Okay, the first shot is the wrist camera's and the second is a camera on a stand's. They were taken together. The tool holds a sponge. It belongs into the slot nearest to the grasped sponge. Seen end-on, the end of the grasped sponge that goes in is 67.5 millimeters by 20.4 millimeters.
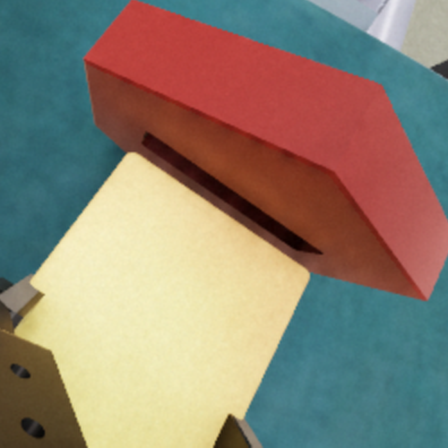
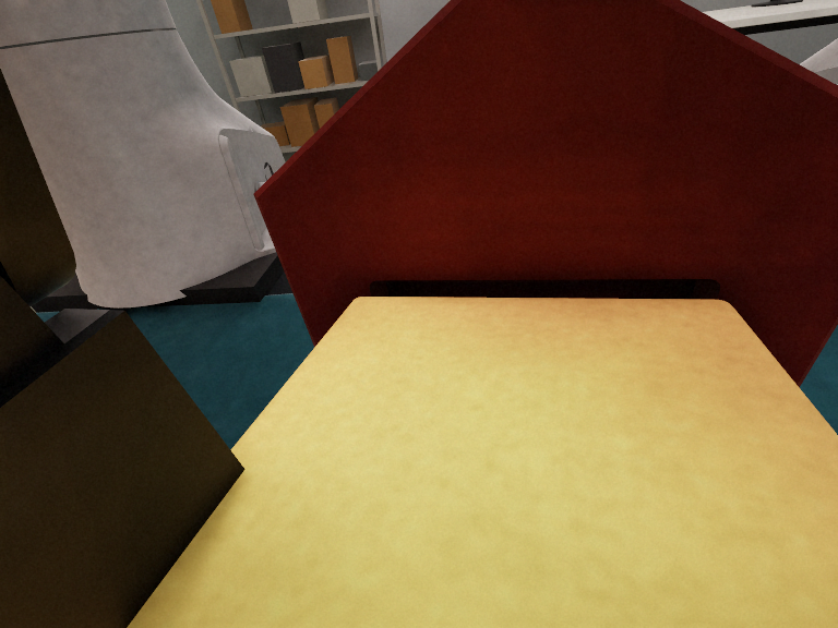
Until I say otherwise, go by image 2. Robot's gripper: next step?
Swing the sponge's back end 7° away from the camera, pivoting on its leading end. Move the sponge 1 mm right and 2 mm away from the camera. Then slide it straight in.
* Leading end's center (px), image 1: (215, 215)
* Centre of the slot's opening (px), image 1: (229, 196)
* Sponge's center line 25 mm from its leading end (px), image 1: (174, 286)
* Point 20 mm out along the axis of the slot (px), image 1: (196, 249)
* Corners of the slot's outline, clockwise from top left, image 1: (145, 130), (326, 255), (295, 250), (140, 144)
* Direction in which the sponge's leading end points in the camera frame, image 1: [0.49, -0.78, 0.38]
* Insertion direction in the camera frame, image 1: [0.53, -0.81, 0.26]
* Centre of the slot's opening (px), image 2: (525, 321)
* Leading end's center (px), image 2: (519, 339)
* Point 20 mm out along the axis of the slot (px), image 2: (523, 390)
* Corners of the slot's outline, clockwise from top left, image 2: (367, 280), (724, 278), (693, 365), (385, 351)
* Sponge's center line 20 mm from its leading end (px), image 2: (516, 409)
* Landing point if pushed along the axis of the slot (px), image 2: (520, 314)
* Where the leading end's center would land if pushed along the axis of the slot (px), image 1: (228, 194)
